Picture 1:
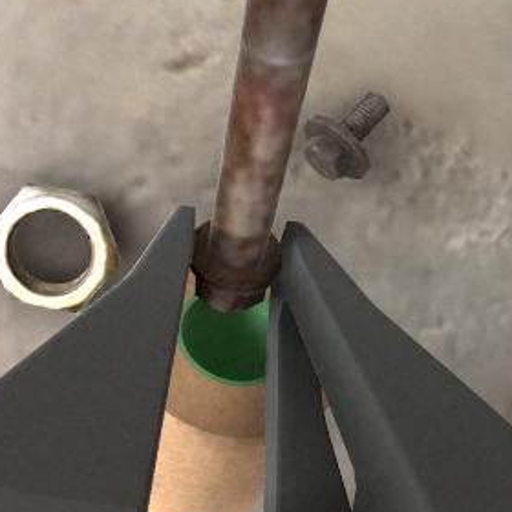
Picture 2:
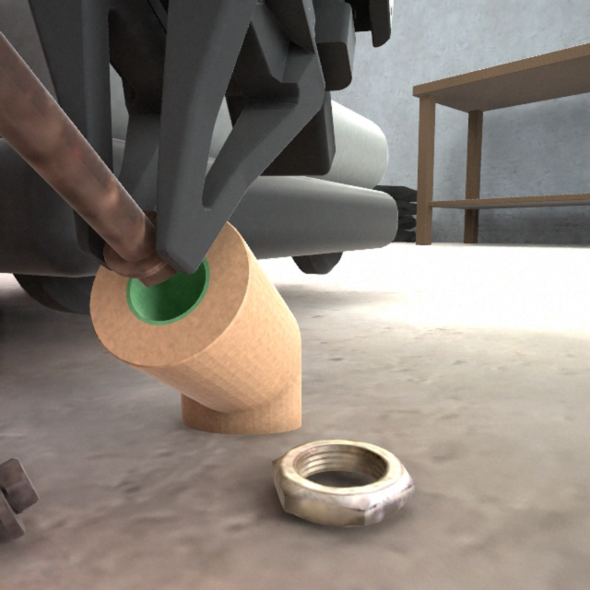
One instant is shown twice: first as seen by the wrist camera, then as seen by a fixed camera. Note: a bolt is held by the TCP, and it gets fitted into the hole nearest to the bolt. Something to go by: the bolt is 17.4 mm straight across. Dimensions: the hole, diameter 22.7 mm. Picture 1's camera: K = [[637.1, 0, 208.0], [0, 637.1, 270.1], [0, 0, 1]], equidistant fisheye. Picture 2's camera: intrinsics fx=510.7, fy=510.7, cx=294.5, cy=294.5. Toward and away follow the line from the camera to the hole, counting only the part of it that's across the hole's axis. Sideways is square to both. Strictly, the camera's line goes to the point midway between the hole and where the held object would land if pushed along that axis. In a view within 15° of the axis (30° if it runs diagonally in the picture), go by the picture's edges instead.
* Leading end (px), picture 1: [228, 286]
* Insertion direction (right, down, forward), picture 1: [-0.17, 0.63, 0.76]
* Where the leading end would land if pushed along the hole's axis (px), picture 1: [215, 327]
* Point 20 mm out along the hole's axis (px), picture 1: [258, 272]
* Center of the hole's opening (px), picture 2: [167, 282]
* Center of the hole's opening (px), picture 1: [235, 333]

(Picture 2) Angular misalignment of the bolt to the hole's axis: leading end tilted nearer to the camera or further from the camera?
Further

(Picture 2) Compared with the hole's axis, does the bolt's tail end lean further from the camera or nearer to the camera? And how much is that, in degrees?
3° nearer

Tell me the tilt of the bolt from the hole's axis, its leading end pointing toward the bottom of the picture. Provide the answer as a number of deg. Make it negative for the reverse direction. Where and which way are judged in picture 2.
3

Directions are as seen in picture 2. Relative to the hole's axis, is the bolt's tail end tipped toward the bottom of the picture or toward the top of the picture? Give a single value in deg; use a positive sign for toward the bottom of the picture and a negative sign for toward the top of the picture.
-3
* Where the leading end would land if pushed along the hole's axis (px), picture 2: [180, 285]
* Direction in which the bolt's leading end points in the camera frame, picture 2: [0.17, 0.41, 0.90]

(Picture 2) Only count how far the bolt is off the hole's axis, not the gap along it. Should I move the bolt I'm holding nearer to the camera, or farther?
I should move it farther.

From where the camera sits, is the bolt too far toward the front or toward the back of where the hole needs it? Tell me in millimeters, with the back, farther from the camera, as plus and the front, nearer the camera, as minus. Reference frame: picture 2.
-3.9 mm
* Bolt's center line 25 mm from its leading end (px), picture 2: [105, 205]
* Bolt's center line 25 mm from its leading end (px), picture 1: [248, 190]
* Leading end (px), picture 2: [156, 262]

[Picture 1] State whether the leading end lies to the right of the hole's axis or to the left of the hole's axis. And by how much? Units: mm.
4.4 mm left

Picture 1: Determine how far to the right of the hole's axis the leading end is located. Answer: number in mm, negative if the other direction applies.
-4.4
